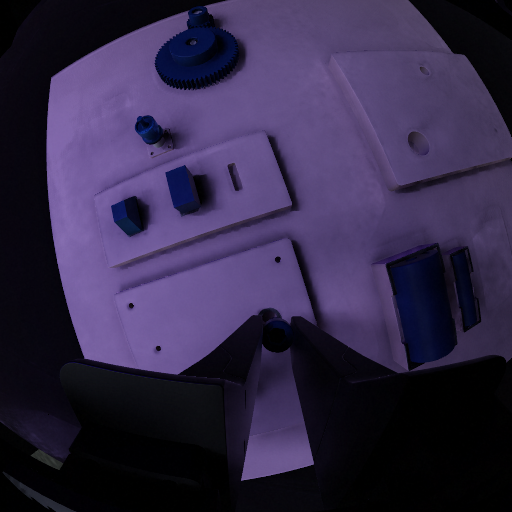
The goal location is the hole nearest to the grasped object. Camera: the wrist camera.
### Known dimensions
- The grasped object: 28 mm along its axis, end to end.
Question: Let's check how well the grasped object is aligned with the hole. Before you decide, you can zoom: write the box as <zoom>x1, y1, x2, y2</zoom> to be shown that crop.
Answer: <zoom>230, 270, 330, 370</zoom>
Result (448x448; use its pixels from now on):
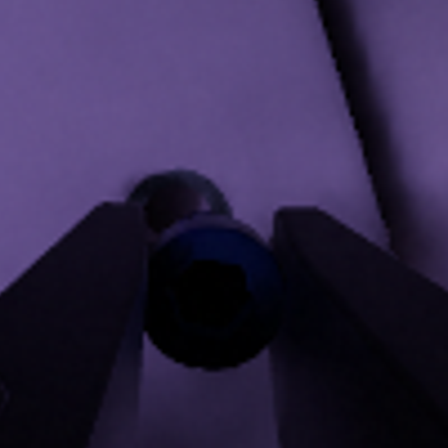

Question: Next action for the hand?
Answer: Swing the grasped object's tail end 4° toward the bottom of the picture, pivoting on its leading end. Move the grasped object 2 mm to the left and 1 mm toward the bottom of the picture. Then slide it straight in.
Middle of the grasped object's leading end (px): (203, 248)
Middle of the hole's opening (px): (176, 220)
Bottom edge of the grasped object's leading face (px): (203, 285)
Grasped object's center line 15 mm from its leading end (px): (207, 272)
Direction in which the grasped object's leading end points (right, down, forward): [0.05, 0.11, 0.99]

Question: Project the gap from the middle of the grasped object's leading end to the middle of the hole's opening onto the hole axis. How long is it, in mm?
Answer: Hard to tell from nearly end-on: probably 5 to 20 mm. A look from the side would settle it.
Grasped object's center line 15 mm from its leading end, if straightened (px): (211, 283)
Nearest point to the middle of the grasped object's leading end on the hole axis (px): (180, 254)
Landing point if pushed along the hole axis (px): (197, 215)
